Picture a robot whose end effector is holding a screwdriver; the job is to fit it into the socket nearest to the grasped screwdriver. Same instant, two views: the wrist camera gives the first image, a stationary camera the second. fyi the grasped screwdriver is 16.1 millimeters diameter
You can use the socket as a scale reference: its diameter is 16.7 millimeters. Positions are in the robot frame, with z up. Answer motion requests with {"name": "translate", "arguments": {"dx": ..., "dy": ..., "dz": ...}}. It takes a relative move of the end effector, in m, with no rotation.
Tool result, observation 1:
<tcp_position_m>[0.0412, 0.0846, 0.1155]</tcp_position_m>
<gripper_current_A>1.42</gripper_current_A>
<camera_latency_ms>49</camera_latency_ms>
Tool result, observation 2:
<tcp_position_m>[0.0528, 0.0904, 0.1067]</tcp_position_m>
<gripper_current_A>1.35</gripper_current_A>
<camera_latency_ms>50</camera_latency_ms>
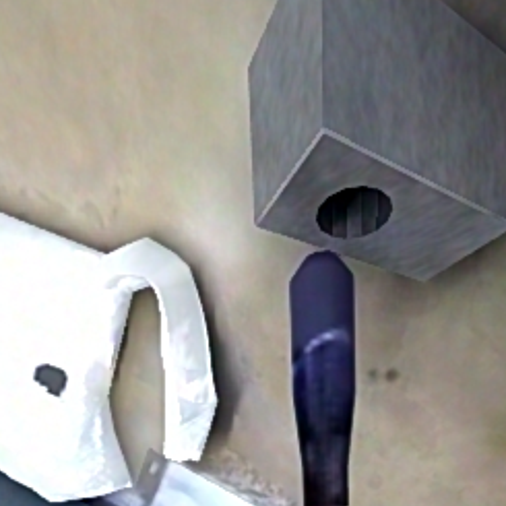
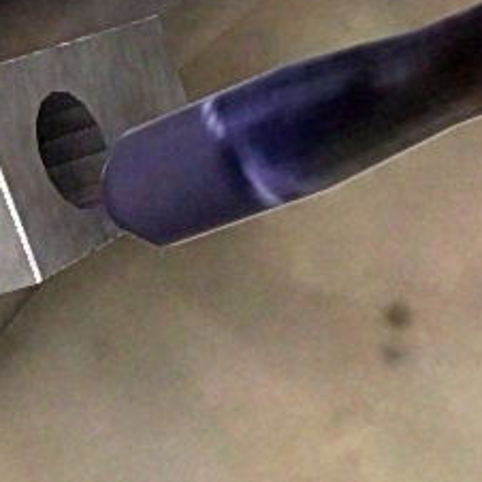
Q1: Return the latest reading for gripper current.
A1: 1.35 A
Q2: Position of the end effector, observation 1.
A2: [0.0412, 0.0846, 0.1155]
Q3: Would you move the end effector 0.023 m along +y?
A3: {"name": "translate", "arguments": {"dx": 0.0000, "dy": 0.0230, "dz": 0.0000}}
